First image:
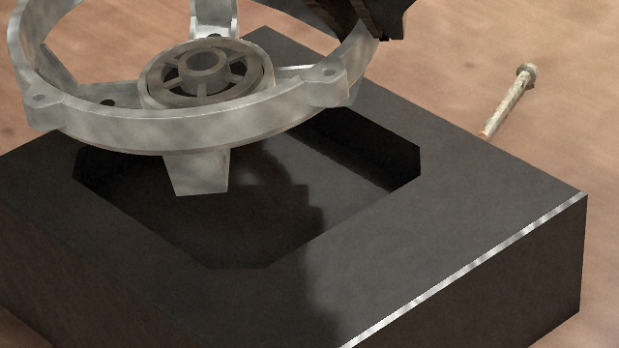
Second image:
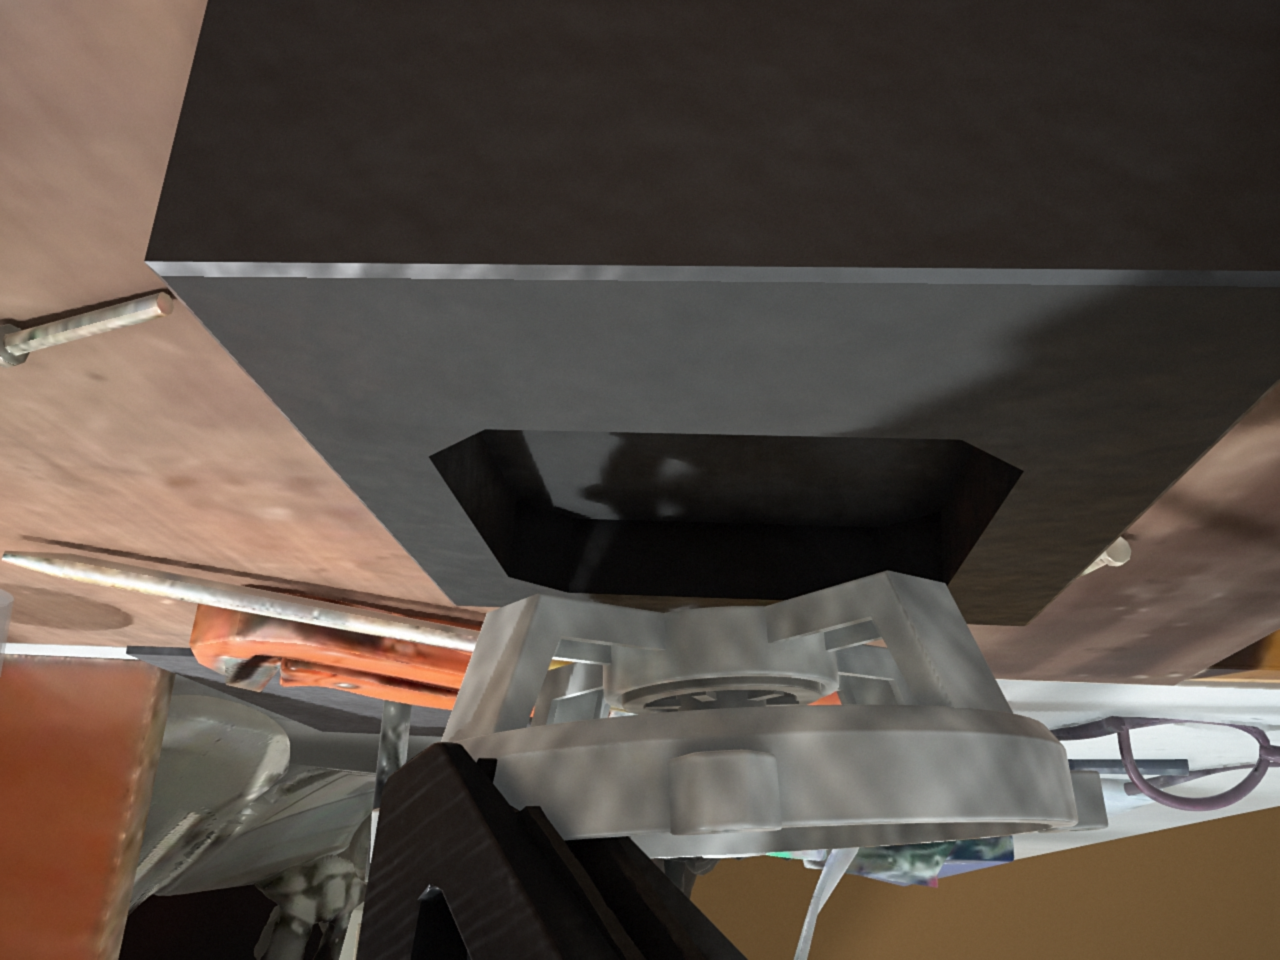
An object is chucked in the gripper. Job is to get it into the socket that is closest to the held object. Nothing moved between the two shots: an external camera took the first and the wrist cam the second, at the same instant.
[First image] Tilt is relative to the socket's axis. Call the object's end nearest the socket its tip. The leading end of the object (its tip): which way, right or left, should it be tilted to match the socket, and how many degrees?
Left, 5.0°
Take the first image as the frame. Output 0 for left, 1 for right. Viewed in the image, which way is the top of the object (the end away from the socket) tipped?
0
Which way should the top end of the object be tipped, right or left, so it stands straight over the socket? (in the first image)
It should be tipped right.
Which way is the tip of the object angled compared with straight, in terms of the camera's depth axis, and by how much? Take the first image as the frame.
Away from the camera, 2.8°
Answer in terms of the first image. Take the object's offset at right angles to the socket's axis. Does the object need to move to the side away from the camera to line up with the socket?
No
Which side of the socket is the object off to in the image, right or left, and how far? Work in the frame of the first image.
Left, 8.1 mm
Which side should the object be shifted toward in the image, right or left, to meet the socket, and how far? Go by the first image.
Right, 8.1 mm
